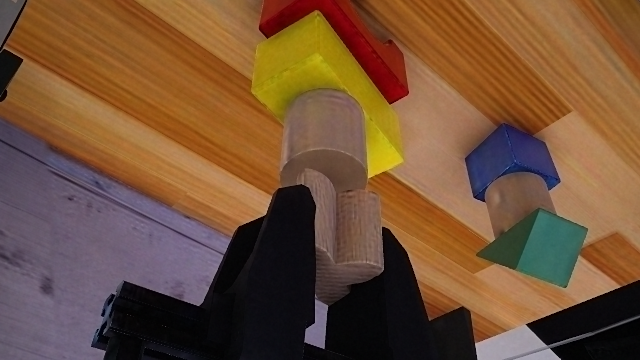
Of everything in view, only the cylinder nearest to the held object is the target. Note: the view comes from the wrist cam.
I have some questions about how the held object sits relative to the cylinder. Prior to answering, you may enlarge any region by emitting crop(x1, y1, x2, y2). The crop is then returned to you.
crop(240, 90, 490, 340)
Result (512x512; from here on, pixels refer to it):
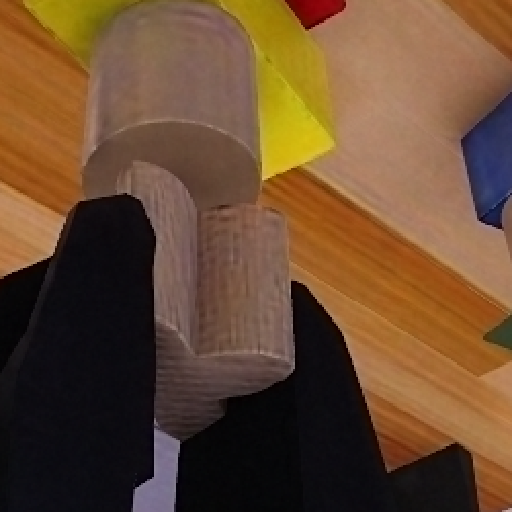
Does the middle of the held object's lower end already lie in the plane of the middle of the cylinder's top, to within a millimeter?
No
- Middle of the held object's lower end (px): [174, 237]
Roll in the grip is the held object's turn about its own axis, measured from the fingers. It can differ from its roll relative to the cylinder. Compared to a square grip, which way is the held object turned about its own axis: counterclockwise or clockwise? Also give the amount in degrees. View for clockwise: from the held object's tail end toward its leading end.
Counterclockwise, 11°
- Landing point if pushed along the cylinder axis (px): [175, 160]
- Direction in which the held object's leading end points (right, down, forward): [0.03, -0.74, 0.67]
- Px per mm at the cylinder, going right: 6.4
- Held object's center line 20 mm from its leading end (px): [170, 355]
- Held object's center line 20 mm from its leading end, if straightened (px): [172, 354]
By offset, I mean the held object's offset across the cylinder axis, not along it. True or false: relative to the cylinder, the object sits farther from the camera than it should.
False
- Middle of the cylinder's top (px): [171, 185]
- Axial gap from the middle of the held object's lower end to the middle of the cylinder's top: 15.3 mm
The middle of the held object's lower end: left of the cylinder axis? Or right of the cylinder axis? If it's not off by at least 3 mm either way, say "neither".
neither
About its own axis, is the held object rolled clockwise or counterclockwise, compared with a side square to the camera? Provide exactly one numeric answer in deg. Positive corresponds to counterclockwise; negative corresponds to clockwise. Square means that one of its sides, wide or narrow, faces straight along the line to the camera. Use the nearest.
-24
